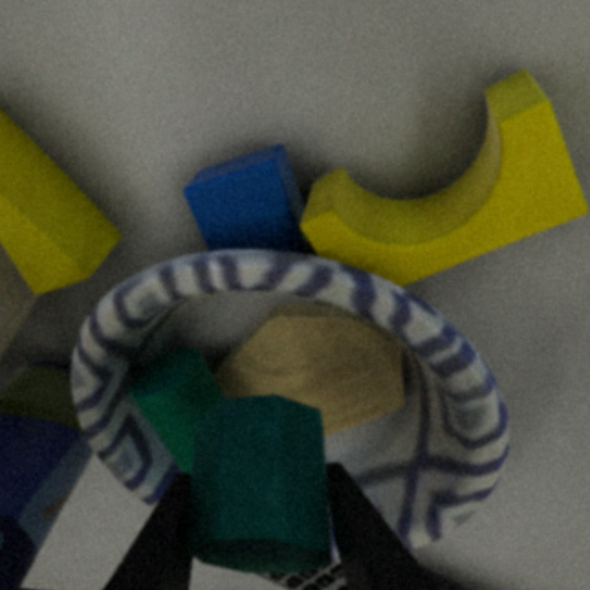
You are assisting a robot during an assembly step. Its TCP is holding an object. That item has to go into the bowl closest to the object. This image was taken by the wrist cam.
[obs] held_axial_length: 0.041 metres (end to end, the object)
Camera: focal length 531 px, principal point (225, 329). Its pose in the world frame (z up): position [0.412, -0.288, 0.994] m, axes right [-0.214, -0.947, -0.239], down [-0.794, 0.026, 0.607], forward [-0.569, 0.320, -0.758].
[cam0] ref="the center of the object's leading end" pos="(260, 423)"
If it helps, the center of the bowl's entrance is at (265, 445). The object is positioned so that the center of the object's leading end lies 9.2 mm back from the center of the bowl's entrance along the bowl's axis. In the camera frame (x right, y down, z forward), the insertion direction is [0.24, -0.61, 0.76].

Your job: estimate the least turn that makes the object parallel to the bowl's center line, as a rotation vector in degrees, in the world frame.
[-8, 18, 0]

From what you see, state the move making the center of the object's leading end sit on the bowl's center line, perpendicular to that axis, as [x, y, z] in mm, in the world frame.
[-20.8, 3.7, 0.0]

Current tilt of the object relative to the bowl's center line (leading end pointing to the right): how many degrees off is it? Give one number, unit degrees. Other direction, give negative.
-13.2

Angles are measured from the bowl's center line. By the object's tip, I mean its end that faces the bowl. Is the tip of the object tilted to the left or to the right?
The tip is tilted to the left.

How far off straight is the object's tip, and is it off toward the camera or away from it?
14.4°, toward the camera

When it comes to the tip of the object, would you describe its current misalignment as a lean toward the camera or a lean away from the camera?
Toward

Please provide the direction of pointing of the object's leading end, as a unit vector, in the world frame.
[0.30, 0.14, -0.94]

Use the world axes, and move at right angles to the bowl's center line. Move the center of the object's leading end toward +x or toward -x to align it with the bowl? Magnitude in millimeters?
-x, 20.8 mm

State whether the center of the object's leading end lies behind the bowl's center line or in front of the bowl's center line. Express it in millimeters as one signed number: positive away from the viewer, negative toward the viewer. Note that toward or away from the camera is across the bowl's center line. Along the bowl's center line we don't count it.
-20.9

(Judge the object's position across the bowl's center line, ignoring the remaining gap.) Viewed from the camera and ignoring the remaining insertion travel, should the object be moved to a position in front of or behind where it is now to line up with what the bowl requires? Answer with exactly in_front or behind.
behind

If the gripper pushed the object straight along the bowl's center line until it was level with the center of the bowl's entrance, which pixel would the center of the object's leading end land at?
(265, 402)

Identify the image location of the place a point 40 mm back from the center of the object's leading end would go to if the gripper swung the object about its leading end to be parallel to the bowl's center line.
(231, 539)

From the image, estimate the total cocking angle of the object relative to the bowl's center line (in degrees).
19.4°
